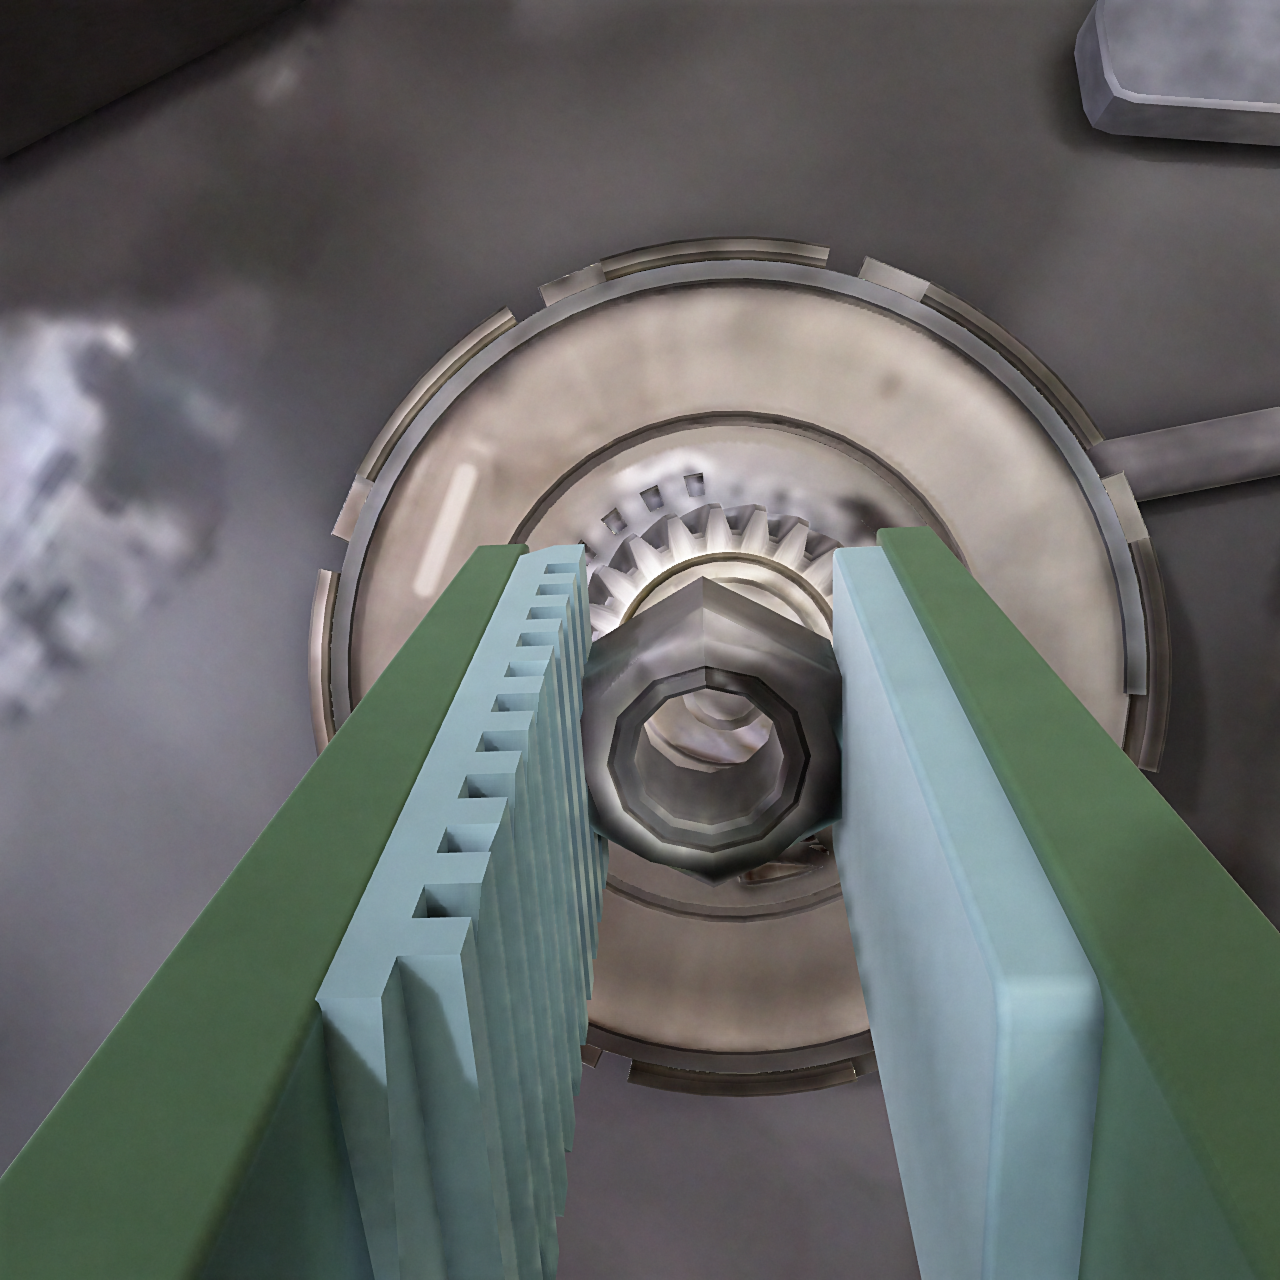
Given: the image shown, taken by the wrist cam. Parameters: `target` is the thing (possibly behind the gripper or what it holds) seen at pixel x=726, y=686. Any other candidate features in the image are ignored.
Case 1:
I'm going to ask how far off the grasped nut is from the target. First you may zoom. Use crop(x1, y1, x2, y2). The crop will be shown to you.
crop(470, 450, 960, 940)
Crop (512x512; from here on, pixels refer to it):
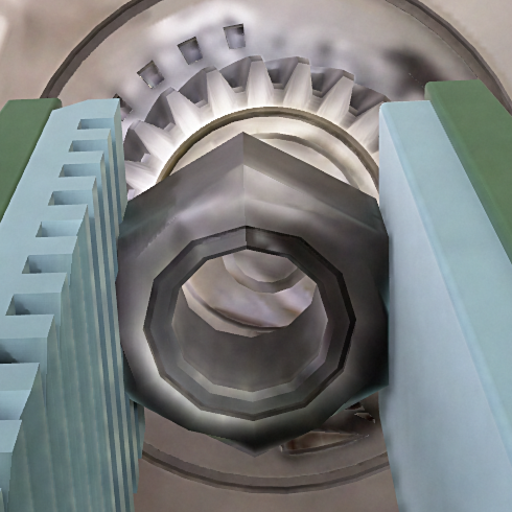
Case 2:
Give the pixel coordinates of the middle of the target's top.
x=267, y=246
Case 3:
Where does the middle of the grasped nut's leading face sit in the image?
x=248, y=272
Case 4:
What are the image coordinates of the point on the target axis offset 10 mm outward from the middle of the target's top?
x=267, y=252
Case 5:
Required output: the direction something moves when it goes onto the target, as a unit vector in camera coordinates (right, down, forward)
[0.08, -0.01, 1.00]
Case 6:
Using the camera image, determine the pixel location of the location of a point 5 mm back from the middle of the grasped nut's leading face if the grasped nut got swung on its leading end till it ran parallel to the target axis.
x=247, y=278
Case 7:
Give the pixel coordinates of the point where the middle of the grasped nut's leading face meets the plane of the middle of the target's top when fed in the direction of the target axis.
x=255, y=247
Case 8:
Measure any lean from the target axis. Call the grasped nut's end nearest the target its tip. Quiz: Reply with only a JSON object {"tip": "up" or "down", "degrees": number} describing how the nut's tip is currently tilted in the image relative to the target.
{"tip": "up", "degrees": 18}
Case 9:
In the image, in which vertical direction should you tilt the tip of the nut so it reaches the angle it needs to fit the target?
Down
